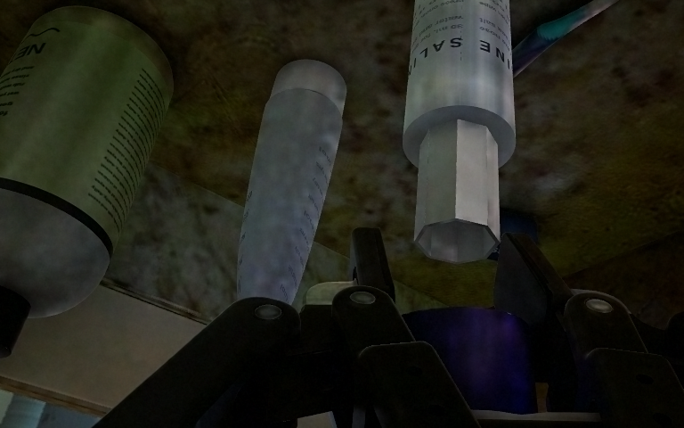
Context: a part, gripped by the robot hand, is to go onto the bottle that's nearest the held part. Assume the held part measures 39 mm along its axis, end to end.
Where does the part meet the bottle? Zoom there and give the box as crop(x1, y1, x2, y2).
crop(330, 118, 640, 428)
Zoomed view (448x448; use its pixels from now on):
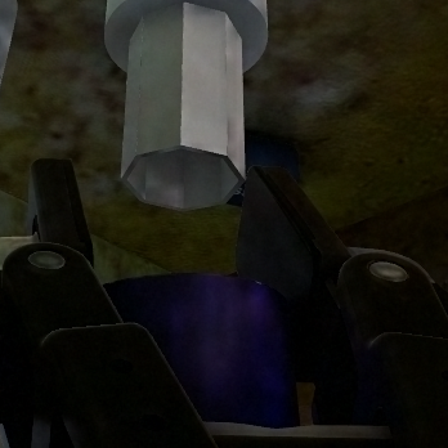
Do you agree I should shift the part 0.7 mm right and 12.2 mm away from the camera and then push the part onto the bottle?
No. Swing the part's back end 4.7° left and 7.3° toward the camera, pivoting on its leading end. Then make that move, and push it straight on.
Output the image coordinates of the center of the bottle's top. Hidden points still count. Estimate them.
[182, 180]
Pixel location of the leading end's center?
[175, 308]
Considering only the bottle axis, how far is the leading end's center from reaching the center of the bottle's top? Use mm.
32.9 mm
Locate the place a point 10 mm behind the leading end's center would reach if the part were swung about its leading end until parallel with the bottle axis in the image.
[174, 367]
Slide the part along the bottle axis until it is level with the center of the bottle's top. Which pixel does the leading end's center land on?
[179, 144]
